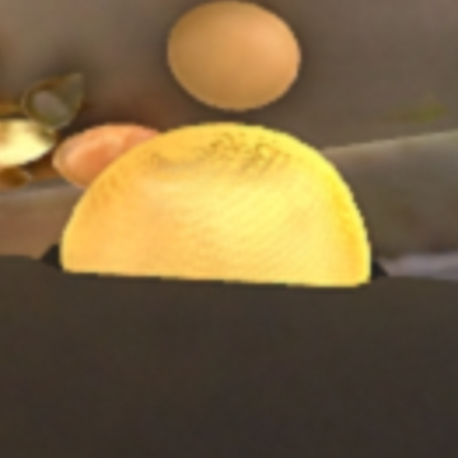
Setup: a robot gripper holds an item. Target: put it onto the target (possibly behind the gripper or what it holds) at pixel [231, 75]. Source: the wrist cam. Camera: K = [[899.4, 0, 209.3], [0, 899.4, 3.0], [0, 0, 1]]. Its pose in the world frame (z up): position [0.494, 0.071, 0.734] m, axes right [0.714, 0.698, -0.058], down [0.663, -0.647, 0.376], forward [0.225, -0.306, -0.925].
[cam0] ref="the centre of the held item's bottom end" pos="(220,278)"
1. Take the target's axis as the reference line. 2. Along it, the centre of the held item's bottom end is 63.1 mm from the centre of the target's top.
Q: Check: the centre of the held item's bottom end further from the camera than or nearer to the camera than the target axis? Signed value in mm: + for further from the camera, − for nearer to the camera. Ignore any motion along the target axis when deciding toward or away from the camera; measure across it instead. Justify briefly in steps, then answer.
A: Leading end at (220,278), target at (231,75)
Gap along the axis ≈ 63.1 mm
Pushed straight on, it lands at (232,108)
Its miss has a component of 32.9 px further from the camera
Scale that way ≈ 3.67 px/mm
Offset = 32.9 / 3.67 = 9.0 mm
Answer: 9.0
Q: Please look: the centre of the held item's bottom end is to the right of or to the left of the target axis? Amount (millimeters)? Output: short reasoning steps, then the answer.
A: Leading end at (220,278), target at (231,75)
Gap along the axis ≈ 63.1 mm
Pushed straight on, it lands at (232,108)
Its miss has a component of 3.0 px to the right
Scale that way ≈ 4.13 px/mm
Offset = 3.0 / 4.13 = 0.7 mm
Answer: Right, 0.7 mm
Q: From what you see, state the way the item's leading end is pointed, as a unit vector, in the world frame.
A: [0.04, -0.07, -1.00]
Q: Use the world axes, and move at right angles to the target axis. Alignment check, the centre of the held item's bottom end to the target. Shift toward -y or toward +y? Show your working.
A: Move to the right ≈ -0.7 mm, along [0.75, 0.66, 0.00]
Move further from the camera ≈ -9.0 mm, along [0.66, -0.75, 0.00]
y: -0.7 × 0.66 + -9.0 × -0.75 = 6.3 mm
Answer: +y
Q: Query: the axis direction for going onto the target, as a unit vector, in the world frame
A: [0.00, 0.00, -1.00]
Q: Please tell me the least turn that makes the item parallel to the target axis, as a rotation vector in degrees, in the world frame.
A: [4, 2, 0]
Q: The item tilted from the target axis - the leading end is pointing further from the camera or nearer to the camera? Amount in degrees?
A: Further, 4°
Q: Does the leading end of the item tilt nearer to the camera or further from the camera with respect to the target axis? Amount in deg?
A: Further, 4°
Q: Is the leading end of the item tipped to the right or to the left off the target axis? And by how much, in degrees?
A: Left, 1°
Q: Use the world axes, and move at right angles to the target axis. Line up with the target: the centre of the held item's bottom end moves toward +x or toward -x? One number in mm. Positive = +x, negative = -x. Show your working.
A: Move to the right ≈ -0.7 mm, along [0.75, 0.66, 0.00]
Move further from the camera ≈ -9.0 mm, along [0.66, -0.75, 0.00]
x: -0.7 × 0.75 + -9.0 × 0.66 = -6.5 mm
Answer: -6.5
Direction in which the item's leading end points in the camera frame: [0.04, -0.30, 0.95]
